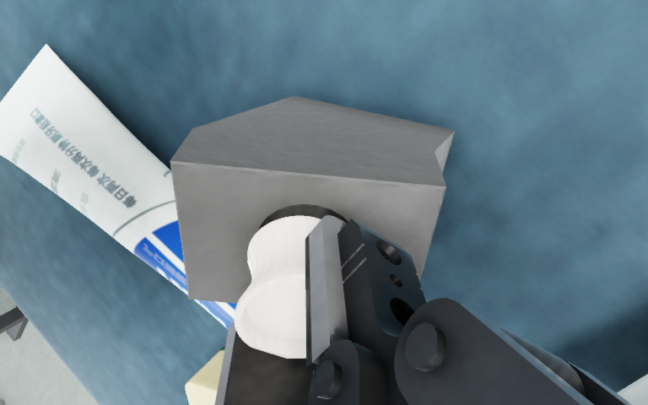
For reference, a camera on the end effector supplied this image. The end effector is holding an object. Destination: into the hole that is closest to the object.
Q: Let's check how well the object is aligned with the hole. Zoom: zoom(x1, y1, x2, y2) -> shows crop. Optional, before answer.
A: zoom(200, 130, 390, 320)
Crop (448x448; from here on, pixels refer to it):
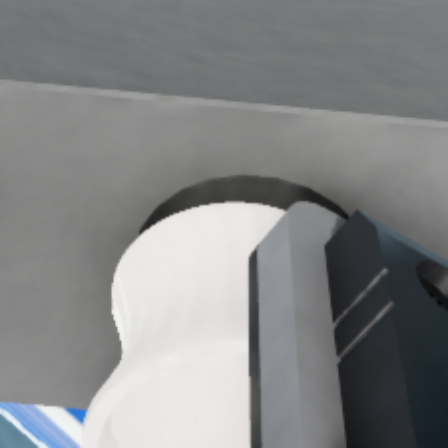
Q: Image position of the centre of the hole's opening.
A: (253, 275)
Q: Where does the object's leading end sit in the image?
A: (229, 291)
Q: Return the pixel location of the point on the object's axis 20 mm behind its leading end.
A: (239, 433)
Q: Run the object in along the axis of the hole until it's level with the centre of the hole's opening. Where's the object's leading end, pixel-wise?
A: (232, 272)
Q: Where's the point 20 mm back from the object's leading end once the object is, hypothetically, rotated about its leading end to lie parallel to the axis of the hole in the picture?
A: (209, 425)
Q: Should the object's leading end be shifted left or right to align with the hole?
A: right
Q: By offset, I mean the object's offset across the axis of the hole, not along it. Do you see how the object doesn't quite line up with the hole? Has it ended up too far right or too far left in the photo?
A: It's ended up too far left.
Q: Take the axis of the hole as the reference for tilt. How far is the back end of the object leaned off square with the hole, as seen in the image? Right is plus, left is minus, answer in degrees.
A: 8.8°
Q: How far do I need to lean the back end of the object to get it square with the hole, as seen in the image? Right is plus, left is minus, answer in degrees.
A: -8.8°
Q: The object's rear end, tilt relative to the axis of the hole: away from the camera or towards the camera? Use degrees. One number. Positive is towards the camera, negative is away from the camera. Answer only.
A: -2.6
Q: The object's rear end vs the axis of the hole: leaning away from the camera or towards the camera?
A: away
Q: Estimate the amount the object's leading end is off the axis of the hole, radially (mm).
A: 2.4 mm
